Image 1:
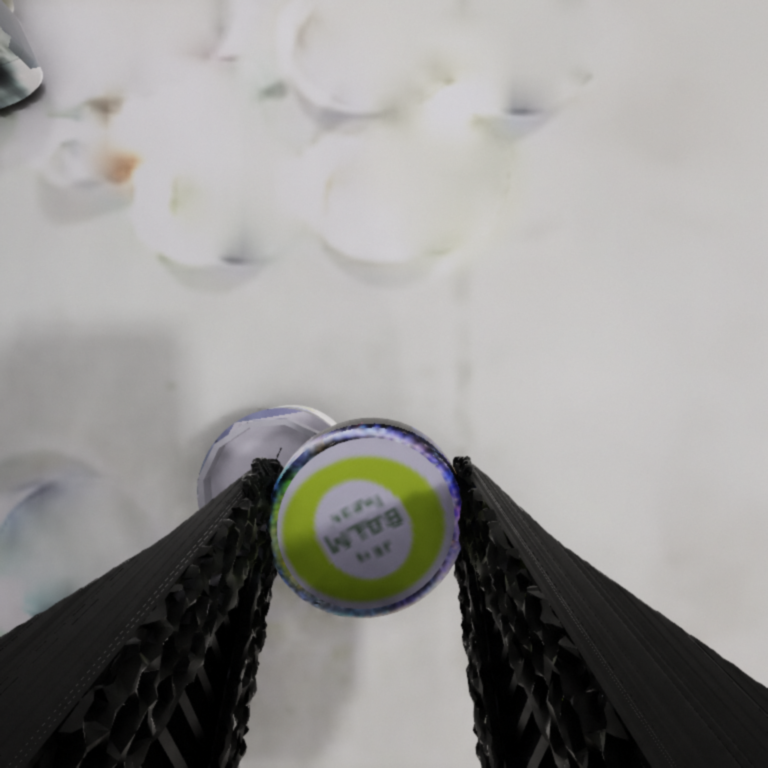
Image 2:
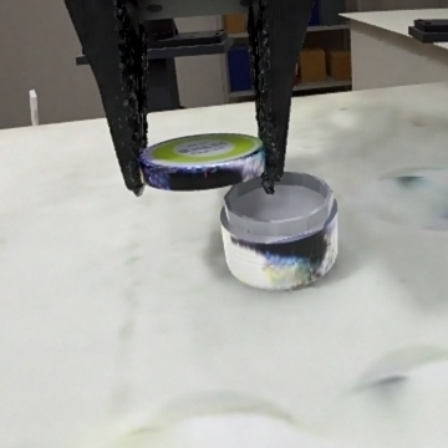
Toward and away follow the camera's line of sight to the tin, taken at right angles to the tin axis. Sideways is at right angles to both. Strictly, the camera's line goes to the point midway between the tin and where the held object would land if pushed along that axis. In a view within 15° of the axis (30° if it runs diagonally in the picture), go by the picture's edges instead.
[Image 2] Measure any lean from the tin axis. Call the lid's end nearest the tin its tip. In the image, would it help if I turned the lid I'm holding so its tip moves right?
Yes

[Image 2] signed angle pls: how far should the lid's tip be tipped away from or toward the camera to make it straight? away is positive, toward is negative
+7°

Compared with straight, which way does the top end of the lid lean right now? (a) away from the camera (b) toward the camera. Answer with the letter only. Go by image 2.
a

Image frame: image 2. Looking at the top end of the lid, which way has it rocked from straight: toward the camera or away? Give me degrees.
Away from the camera, 7°

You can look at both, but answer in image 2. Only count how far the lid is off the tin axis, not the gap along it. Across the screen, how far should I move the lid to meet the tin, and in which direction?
22.5 mm to the right
